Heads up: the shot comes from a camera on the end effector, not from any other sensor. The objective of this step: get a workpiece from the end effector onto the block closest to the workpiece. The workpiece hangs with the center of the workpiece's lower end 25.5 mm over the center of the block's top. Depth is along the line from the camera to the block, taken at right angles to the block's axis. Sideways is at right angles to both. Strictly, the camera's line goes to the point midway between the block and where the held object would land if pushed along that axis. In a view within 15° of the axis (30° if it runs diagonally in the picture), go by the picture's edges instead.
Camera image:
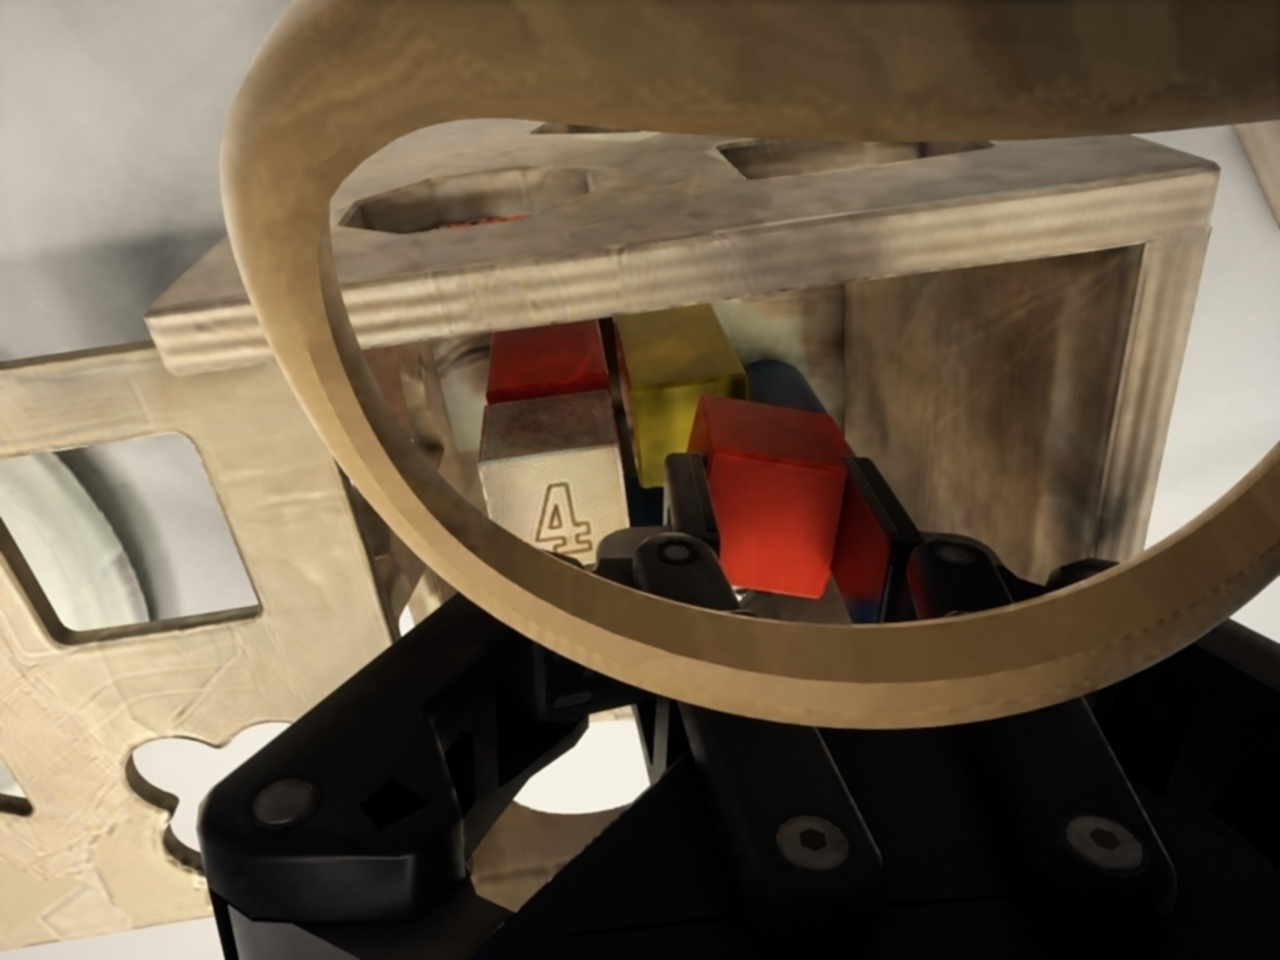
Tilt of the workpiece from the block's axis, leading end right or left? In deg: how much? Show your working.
Leading end at (750, 463)
20 mm back along its center line: (763, 509)
If it were straight, that would be at (771, 513)
The difference has a component of 6.6 px left
At about 5.18 px/mm, that's 6.6 / 5.18 = 1.3 mm
Its back end leans asin(1.3 / 20) = 4° that way, so its leading end points right
So: 4° right

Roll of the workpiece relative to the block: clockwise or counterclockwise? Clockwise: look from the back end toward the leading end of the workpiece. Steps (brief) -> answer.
Across its leading end, its midline runs from (685, 453) to (814, 474)
Matched to the block, that would run from (683, 469) to (817, 457)
So it's rolled about 16° clockwise
So: clockwise

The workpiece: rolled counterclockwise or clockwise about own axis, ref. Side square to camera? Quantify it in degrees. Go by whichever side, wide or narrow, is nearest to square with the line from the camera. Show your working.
Across its leading end, its midline runs from (685, 453) to (814, 474)
Square to the camera, that would run from (686, 481) to (816, 445)
So it's rolled about 28° clockwise
So: 28° clockwise

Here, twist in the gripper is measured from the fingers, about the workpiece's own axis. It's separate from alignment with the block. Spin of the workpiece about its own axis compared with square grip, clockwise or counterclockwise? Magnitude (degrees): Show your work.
Across its leading end, its midline runs from (685, 453) to (814, 474)
Square in the fingers, that would run from (683, 462) to (817, 465)
So it's rolled about 9° clockwise
So: 9° clockwise

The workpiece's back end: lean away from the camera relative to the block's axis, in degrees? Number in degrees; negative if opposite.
-4

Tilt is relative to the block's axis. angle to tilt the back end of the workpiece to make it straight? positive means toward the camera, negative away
-4°

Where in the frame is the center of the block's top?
(693, 434)

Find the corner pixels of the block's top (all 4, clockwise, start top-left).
(629, 388), (749, 373), (752, 477), (640, 491)

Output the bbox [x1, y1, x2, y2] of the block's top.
[629, 373, 752, 491]

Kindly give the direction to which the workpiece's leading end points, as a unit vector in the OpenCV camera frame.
[-0.02, -0.46, 0.89]

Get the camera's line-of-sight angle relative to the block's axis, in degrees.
29

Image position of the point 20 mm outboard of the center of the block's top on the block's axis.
(706, 475)

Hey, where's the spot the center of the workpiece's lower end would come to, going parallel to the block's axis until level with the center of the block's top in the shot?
(728, 411)

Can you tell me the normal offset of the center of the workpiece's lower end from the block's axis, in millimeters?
10.1
